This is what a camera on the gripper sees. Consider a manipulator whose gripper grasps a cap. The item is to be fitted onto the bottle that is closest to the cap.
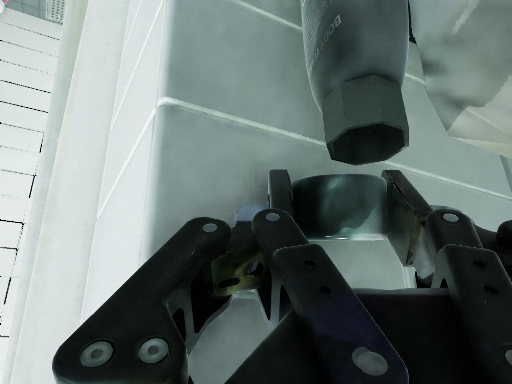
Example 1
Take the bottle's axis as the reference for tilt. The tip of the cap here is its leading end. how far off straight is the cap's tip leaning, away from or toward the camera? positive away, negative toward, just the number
-18.0°

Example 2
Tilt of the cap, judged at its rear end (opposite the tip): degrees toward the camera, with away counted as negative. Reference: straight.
-18.0°

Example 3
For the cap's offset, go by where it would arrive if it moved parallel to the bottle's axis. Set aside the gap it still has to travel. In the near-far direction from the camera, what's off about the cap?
It's too far from the camera.

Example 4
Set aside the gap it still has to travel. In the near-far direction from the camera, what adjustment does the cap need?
Move it nearer the camera.

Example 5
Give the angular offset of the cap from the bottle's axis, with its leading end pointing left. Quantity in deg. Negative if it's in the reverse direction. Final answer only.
-6.0

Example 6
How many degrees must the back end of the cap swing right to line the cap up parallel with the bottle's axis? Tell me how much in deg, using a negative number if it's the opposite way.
+6.0

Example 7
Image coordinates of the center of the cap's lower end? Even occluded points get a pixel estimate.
(337, 179)

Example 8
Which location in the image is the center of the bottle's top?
(368, 145)

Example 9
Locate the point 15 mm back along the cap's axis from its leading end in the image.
(338, 218)

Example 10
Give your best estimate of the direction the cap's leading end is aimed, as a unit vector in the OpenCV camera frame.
[-0.01, -0.99, 0.10]

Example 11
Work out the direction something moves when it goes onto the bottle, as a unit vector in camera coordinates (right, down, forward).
[-0.02, -0.91, 0.42]

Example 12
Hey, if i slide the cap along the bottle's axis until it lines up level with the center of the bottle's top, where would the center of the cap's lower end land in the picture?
(335, 159)

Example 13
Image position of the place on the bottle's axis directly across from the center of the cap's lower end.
(371, 166)
